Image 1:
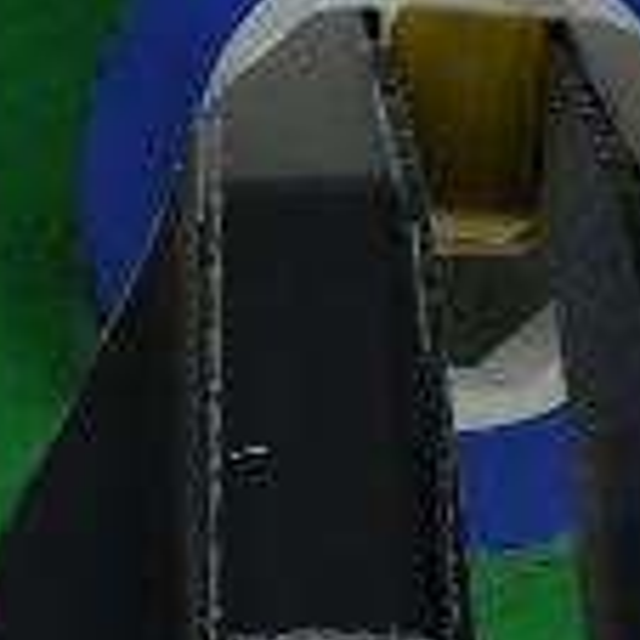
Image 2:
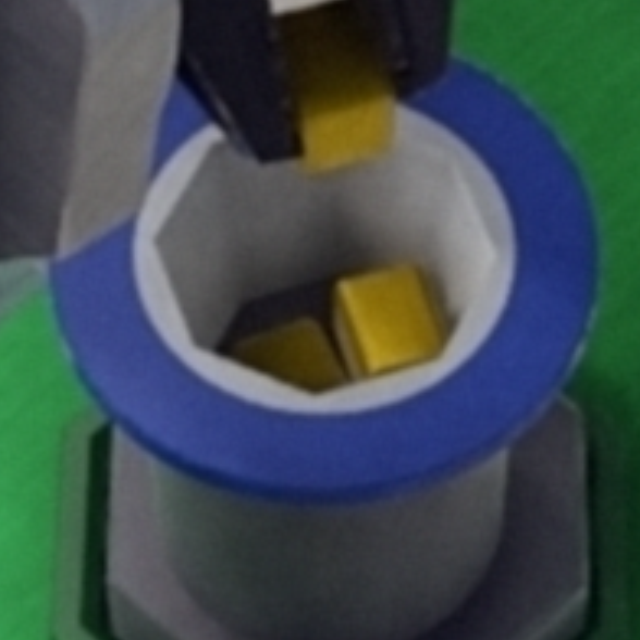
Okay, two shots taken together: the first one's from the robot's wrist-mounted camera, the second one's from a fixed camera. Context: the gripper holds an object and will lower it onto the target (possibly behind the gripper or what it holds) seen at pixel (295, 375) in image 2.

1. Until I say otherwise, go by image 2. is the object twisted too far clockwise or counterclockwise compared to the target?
clockwise

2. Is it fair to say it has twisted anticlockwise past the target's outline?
No

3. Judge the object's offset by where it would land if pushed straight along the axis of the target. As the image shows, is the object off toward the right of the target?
Yes

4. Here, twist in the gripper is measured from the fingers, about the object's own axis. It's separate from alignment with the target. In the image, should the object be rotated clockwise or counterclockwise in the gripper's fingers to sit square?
counterclockwise

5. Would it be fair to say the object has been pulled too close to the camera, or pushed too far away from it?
pushed
